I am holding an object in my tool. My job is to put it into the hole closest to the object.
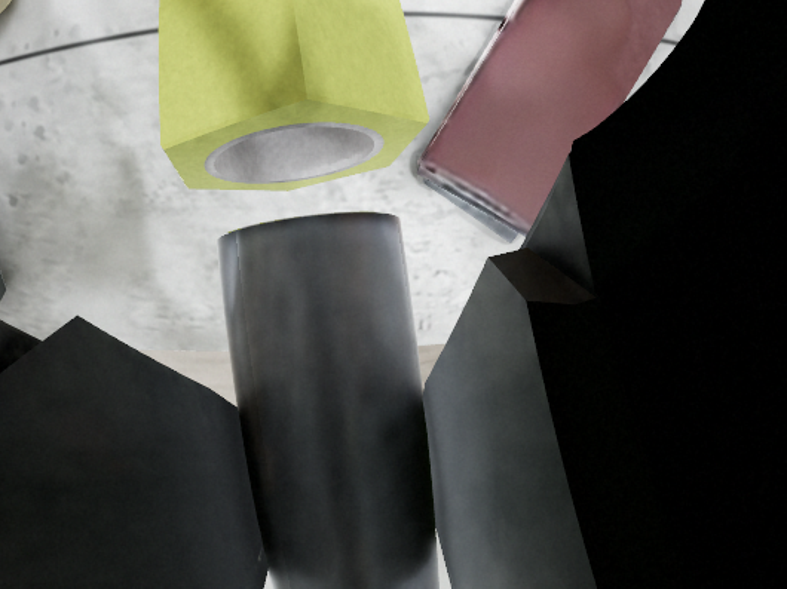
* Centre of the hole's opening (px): (294,157)
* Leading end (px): (308,230)
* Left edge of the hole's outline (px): (215,169)
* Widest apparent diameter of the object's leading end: 185 px
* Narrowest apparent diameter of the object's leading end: 27 px
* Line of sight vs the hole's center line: 72°
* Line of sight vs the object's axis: 82°
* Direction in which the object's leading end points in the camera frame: [-0.13, -0.98, 0.13]
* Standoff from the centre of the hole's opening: 14.8 mm
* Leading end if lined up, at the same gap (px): (306,241)
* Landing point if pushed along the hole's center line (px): (294,132)
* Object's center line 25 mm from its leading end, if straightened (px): (334,405)
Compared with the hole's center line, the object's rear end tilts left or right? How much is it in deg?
1° left
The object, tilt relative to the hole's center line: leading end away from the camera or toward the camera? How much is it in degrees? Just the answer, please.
0°
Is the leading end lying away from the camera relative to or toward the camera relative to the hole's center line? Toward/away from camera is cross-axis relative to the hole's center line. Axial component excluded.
Toward
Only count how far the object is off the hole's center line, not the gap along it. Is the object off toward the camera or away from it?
toward
